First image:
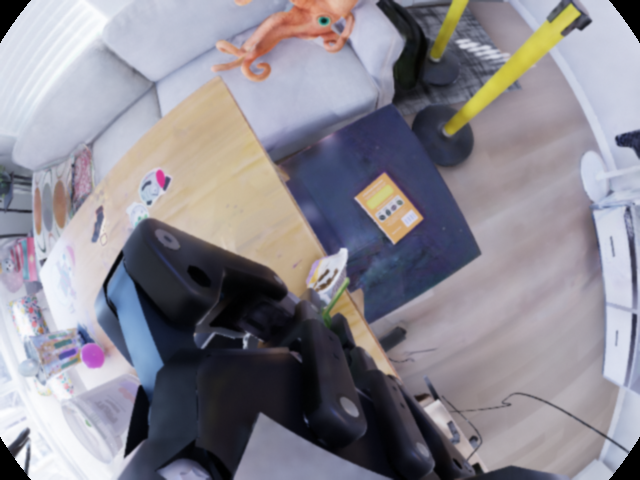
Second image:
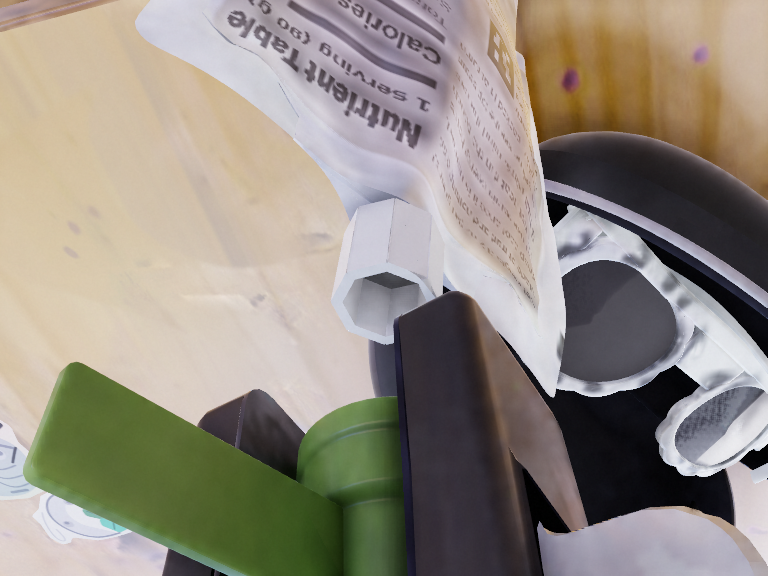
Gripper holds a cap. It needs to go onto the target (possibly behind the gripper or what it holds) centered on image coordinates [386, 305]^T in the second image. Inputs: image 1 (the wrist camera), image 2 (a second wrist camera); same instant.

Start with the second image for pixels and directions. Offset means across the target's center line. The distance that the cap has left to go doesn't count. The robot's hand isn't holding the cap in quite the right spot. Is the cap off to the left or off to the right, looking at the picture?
It's off to the right.
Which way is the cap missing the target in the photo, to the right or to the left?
It's missing it to the right.
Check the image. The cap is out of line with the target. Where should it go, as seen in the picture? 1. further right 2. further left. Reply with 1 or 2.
2
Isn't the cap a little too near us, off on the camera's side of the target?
No
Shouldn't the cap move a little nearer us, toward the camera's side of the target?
Yes
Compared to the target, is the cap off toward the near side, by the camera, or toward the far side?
Toward the far side, 1.2 mm.
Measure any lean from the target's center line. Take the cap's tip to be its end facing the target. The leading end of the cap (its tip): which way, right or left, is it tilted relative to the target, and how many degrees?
Left, 4°
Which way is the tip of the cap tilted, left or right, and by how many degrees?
Left, 4 degrees
